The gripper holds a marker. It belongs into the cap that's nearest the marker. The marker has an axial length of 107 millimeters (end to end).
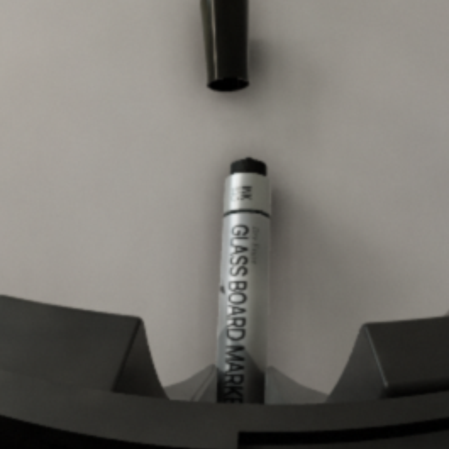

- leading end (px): [248, 157]
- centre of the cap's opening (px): [228, 84]
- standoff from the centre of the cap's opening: 27.7 mm
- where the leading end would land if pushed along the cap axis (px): [244, 86]
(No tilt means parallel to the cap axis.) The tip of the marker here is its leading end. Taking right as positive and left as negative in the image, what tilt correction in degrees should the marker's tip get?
-5°
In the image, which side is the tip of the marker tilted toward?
Right
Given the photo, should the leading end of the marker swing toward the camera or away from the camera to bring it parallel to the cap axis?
toward
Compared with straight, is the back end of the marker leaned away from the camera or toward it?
Toward the camera
